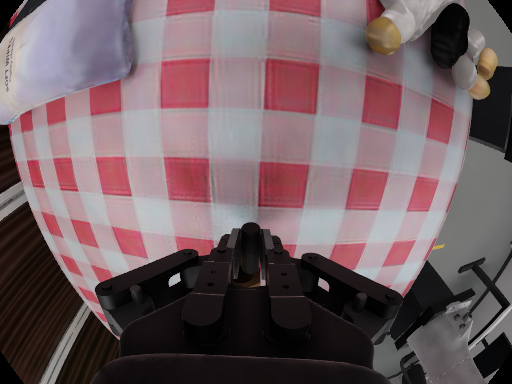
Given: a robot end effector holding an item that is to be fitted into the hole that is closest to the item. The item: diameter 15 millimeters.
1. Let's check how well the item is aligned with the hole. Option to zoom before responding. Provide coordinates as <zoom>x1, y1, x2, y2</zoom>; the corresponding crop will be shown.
<zoom>200, 210, 300, 310</zoom>
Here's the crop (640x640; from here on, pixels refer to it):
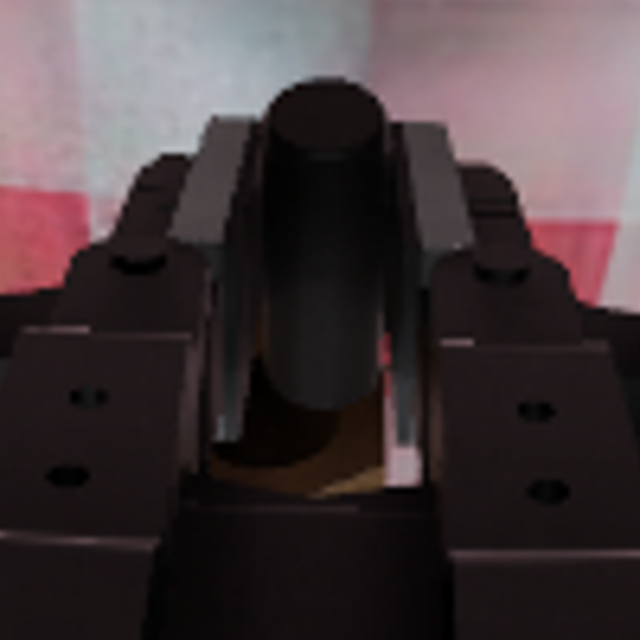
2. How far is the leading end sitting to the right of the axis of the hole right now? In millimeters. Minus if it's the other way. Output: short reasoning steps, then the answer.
Leading end at (323, 364), hole at (265, 410)
Gap along the axis ≈ 5.4 mm
Pushed straight in, it lands at (323, 392)
Its miss has a component of 58.7 px right
Scale that way ≈ 7.69 px/mm
Offset = 58.7 / 7.69 = 7.6 mm
Final answer: 7.6
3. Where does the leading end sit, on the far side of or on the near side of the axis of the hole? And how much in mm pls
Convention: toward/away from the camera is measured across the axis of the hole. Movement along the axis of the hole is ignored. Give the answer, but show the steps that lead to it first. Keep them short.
Leading end at (323, 364), hole at (265, 410)
Gap along the axis ≈ 5.4 mm
Pushed straight in, it lands at (323, 392)
Its miss has a component of 16.4 px to the far side
Scale that way ≈ 5.46 px/mm
Offset = 16.4 / 5.46 = 3.0 mm
Final answer: 3.0 mm to the far side
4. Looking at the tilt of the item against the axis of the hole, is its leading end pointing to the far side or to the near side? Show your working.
Leading end at (323, 364)
30 mm back along its center line: (324, 197)
If it were straight, that would be at (324, 181)
The difference has a component of 14.7 px to the near side
At about 5.29 px/mm, that's 14.7 / 5.29 = 2.8 mm
Its tail end leans asin(2.8 / 30) = 5° that way, so its leading end points to the far side
Final answer: Far side
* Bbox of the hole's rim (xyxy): [186, 355, 344, 468]
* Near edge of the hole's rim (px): (265, 469)
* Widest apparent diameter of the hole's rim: 158 px
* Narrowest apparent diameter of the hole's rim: 113 px
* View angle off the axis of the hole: 43 degrees
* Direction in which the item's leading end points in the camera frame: [-0.02, 0.87, 0.50]
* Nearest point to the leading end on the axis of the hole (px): (264, 381)
